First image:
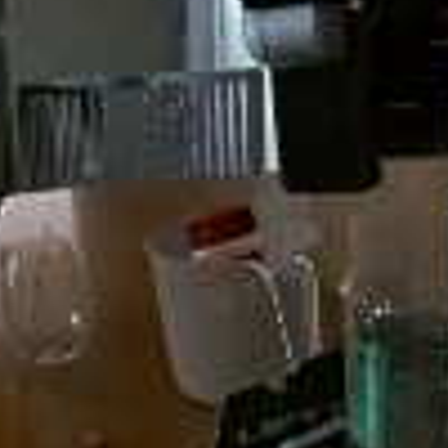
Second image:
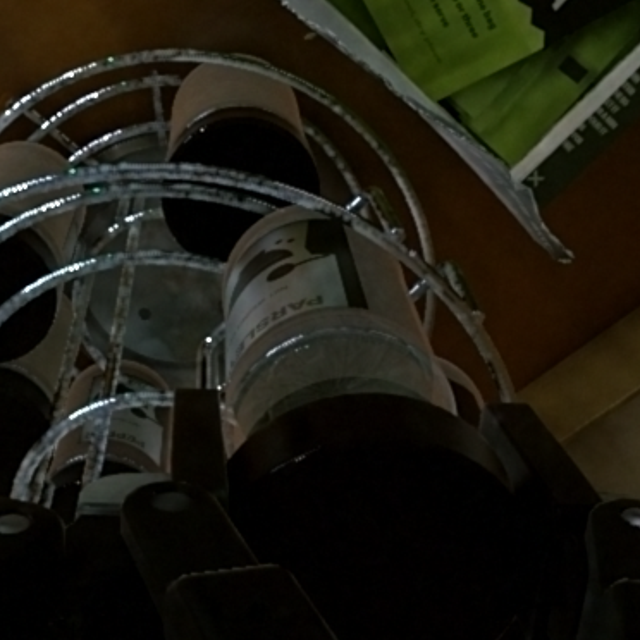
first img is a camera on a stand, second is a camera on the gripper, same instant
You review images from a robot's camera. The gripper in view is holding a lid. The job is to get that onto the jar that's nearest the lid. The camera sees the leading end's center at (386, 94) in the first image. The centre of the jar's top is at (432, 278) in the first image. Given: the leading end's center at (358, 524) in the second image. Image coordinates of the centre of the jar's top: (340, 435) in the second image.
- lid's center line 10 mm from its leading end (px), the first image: (387, 51)
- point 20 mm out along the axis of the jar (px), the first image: (433, 198)
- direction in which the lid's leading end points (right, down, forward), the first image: [-0.03, 0.95, 0.30]
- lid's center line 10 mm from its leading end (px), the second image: (367, 567)
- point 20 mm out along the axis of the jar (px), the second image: (352, 494)
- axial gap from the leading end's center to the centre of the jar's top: 45 mm
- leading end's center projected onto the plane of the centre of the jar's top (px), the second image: (330, 382)
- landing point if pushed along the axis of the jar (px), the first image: (385, 276)
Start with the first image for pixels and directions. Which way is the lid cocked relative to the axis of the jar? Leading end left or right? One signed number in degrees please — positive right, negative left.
-1
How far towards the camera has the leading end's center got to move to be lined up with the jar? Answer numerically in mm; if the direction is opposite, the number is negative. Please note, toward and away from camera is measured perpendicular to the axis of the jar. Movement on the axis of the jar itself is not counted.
1
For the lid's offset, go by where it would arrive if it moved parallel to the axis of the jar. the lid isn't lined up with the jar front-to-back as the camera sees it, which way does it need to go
forward, toward the camera
